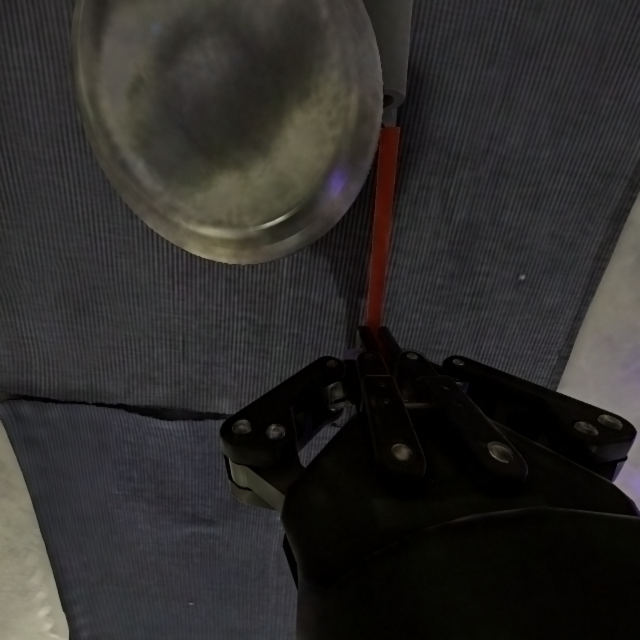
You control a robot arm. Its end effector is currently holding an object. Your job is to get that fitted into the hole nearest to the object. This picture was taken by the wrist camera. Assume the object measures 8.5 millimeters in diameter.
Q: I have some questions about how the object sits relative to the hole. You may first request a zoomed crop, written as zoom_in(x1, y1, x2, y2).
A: zoom_in(330, 70, 450, 190)
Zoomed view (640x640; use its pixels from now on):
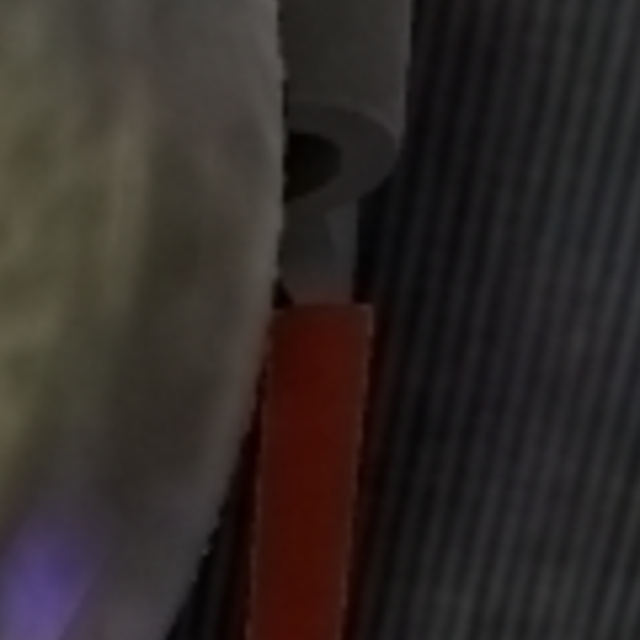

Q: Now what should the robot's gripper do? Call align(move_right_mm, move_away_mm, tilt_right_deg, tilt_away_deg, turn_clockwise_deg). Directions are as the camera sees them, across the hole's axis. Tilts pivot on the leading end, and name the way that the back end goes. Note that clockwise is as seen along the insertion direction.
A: align(-6.0, 2.0, 1, -6, 0)

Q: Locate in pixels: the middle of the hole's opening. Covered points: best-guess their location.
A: (258, 170)

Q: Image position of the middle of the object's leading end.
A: (321, 313)

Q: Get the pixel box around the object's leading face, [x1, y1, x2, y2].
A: [271, 301, 372, 325]

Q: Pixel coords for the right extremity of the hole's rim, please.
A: (344, 162)

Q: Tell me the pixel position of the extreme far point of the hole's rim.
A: (258, 206)

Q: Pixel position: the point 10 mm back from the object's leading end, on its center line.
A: (309, 450)

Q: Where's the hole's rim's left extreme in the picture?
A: (174, 178)

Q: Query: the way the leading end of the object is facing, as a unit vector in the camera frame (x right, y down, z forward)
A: [0.00, -0.91, -0.41]

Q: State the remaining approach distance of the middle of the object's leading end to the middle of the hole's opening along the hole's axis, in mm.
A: 11 mm

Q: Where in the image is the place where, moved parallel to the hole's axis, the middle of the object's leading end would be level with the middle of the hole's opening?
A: (331, 152)

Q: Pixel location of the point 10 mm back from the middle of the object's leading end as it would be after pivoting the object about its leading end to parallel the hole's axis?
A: (312, 447)
